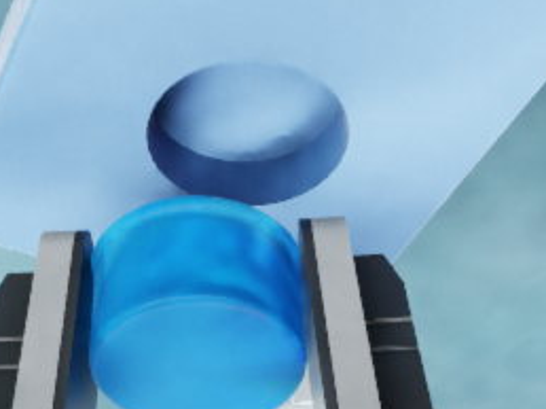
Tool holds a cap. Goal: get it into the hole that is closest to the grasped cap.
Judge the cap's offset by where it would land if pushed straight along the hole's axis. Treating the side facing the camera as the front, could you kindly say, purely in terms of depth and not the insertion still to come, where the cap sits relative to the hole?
Behind it
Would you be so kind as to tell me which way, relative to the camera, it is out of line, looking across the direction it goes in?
Away from the camera
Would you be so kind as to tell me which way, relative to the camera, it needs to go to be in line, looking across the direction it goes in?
Toward the camera
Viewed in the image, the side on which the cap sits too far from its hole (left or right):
Left
